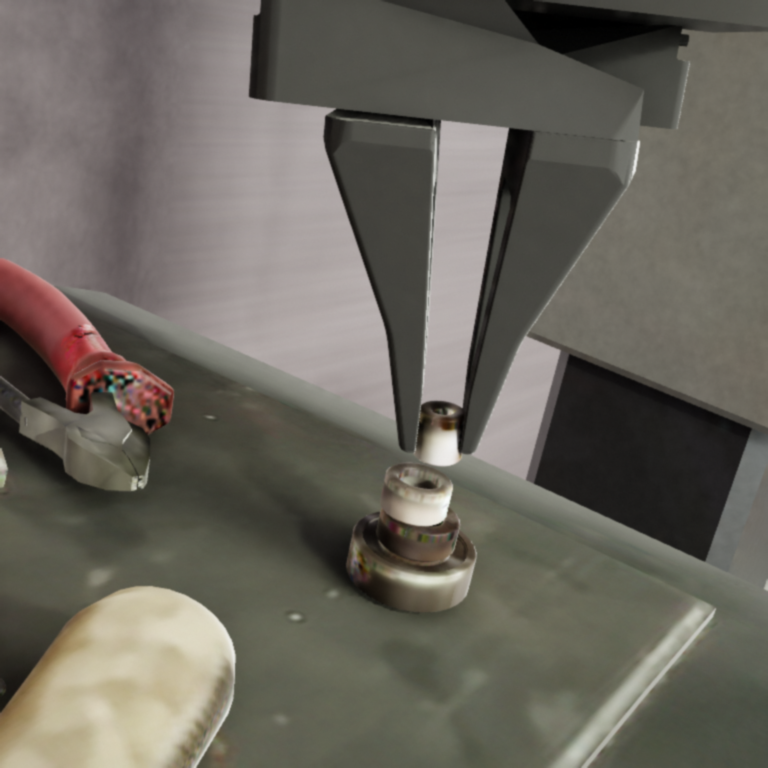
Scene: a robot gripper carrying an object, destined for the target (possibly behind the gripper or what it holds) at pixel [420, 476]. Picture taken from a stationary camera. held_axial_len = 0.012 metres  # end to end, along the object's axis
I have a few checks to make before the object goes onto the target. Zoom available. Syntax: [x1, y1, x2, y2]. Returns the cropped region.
[340, 360, 500, 520]
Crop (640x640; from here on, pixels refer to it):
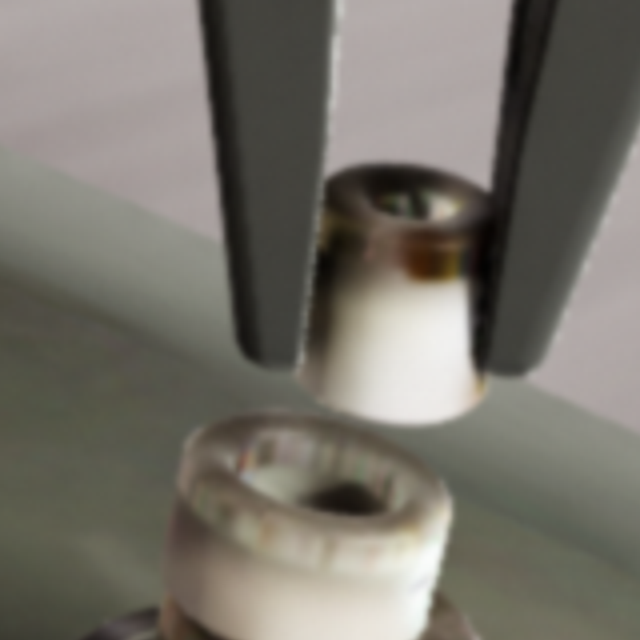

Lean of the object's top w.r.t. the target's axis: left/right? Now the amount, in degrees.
4.8° left

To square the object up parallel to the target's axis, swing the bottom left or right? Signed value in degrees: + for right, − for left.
-4.8

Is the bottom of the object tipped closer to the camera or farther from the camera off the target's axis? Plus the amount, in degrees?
1.3° farther

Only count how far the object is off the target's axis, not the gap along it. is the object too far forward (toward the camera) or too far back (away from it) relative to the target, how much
too far forward, 1 mm

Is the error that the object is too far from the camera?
No

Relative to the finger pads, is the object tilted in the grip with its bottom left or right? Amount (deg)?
0.3° left
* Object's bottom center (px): [386, 387]
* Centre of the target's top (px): [320, 466]
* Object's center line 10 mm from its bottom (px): [408, 227]
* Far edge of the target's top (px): [334, 410]
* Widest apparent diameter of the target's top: 275 px
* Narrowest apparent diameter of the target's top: 118 px
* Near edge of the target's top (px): [306, 526]
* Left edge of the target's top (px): [185, 435]
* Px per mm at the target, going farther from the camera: 7.4
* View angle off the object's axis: 64.5°
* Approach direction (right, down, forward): [-0.19, 0.91, 0.36]
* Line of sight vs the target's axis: 64.5°
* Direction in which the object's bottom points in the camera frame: [-0.10, 0.92, 0.37]
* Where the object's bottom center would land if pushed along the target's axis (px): [363, 486]
